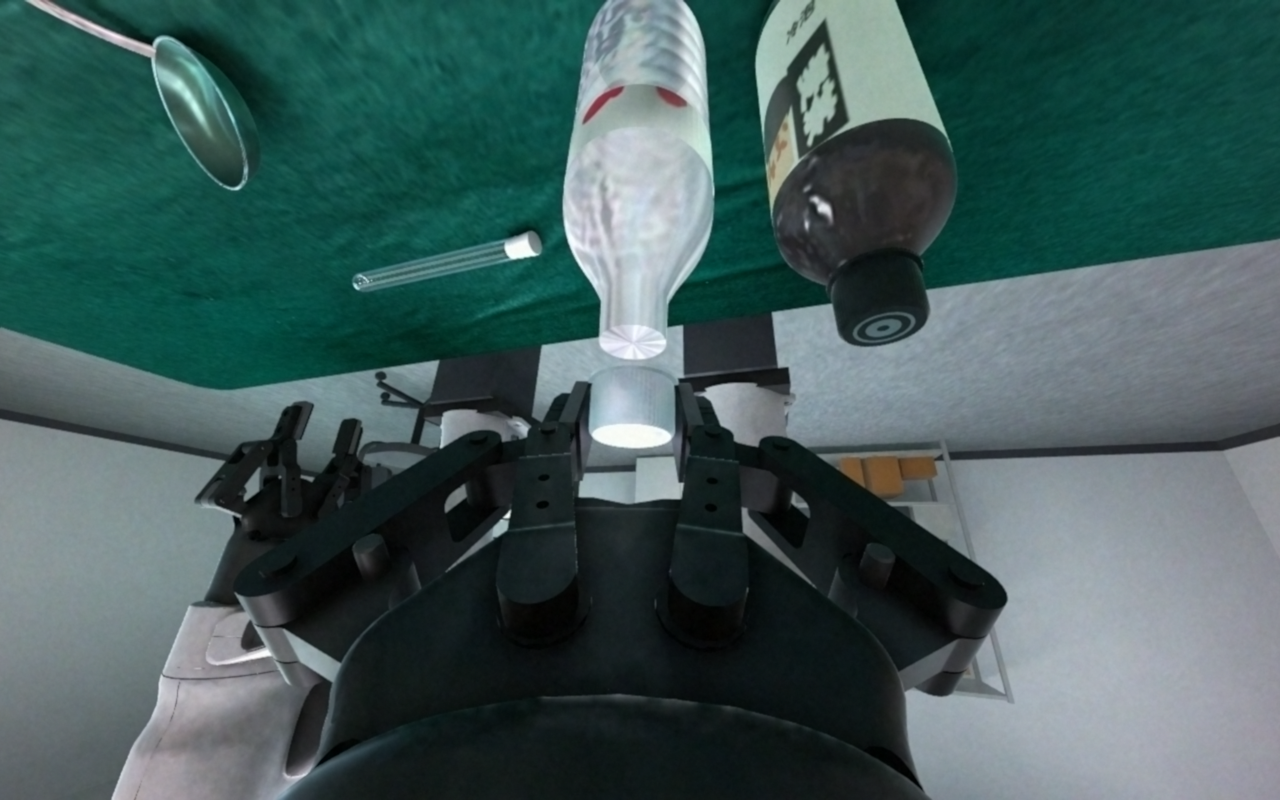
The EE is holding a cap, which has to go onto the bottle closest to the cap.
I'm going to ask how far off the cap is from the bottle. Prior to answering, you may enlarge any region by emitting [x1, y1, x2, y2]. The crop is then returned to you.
[550, 280, 730, 460]
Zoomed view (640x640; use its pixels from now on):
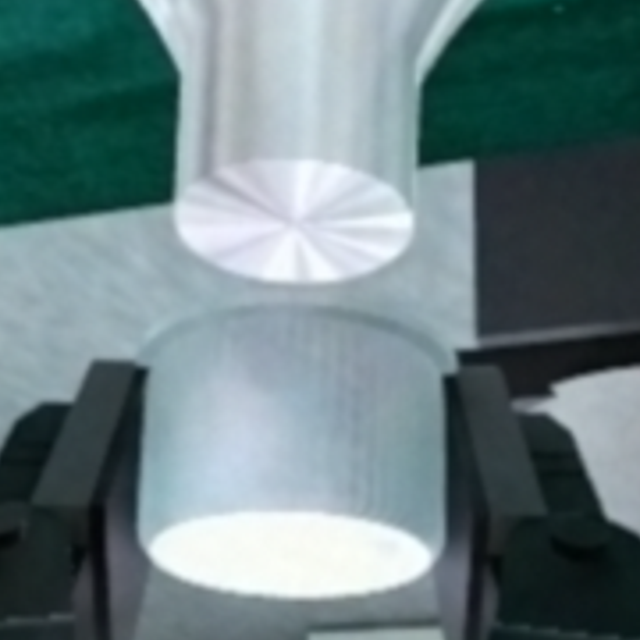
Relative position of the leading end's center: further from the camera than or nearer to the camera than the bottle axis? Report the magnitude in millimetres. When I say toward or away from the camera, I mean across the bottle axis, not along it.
5.4 mm further
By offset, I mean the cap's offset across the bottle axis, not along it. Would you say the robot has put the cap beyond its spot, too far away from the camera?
Yes
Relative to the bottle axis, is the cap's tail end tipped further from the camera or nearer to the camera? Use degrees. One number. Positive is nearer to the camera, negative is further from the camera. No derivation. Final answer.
+1
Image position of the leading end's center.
x=296, y=364
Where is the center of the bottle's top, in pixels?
x=294, y=226
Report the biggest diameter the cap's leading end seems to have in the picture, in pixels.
318
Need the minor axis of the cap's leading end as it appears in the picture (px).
136
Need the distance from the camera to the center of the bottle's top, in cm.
15.5 cm
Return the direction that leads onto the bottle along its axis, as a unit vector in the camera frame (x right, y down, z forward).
[0.03, -0.93, 0.37]
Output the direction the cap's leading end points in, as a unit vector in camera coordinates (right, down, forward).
[0.02, -0.92, 0.38]
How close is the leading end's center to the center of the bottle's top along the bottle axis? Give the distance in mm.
14.0 mm
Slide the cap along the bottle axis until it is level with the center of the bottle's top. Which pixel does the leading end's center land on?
x=301, y=251
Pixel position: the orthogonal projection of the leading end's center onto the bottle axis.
x=289, y=342
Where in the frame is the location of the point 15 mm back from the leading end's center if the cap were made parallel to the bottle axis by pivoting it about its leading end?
x=291, y=494
